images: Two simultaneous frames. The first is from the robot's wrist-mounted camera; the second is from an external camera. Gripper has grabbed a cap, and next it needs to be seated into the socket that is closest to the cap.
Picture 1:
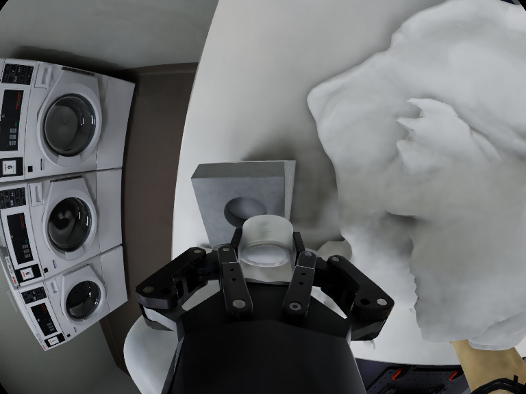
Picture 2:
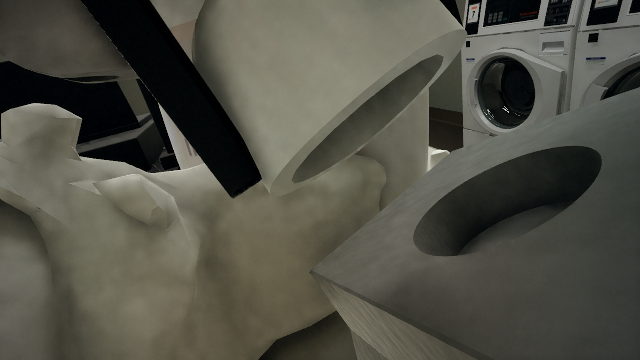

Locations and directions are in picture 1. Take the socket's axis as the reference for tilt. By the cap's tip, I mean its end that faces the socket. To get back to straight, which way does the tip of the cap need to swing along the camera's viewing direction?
Away from the camera

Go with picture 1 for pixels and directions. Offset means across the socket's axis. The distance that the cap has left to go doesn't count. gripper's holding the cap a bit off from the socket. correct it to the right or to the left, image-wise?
to the left

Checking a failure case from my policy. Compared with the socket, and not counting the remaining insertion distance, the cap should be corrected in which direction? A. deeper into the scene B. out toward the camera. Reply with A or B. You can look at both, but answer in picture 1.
A

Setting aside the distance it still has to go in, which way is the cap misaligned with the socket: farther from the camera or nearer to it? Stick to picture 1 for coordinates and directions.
Nearer
